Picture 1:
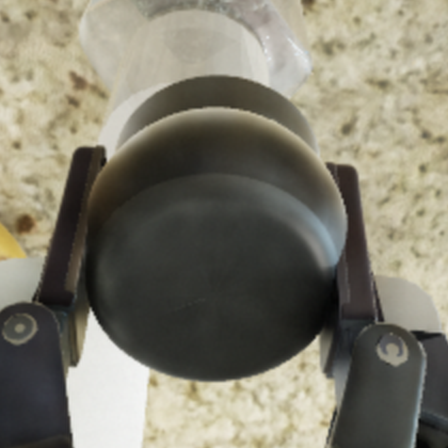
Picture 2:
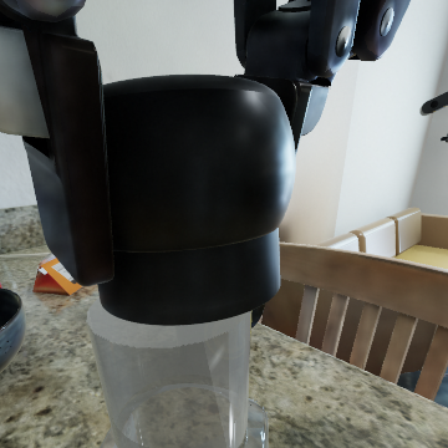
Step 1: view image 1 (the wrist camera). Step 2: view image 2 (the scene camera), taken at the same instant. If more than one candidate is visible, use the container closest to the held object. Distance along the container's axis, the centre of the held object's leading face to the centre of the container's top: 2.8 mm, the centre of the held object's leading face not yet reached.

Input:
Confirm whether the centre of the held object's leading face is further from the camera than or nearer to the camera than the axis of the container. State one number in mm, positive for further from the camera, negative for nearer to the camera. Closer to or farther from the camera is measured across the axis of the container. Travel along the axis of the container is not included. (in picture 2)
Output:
4.3

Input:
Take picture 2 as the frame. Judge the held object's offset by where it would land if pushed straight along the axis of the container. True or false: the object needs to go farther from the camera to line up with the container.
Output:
False

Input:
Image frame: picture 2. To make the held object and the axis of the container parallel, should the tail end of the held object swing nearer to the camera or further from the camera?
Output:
nearer

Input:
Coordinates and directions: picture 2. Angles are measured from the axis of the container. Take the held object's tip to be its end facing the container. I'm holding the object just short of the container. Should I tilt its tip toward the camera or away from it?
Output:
Away from the camera.

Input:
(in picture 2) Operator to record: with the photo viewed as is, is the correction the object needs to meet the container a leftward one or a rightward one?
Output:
Leftward

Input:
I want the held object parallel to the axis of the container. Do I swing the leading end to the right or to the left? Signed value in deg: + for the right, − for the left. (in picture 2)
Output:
-2.0

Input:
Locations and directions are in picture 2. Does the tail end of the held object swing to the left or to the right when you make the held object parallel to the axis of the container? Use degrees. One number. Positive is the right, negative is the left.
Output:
2.0
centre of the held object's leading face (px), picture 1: (217, 167)
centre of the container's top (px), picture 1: (186, 159)
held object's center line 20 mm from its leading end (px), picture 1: (215, 218)
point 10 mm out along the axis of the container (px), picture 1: (184, 185)
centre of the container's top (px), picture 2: (170, 302)
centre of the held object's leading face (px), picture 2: (191, 284)
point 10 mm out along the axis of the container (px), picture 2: (167, 266)
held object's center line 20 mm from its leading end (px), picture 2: (183, 209)
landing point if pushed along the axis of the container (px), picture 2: (191, 293)
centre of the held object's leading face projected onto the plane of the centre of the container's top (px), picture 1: (217, 161)

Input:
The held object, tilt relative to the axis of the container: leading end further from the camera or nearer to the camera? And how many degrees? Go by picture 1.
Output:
3.2° further

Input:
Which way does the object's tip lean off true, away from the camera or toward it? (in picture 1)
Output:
Away
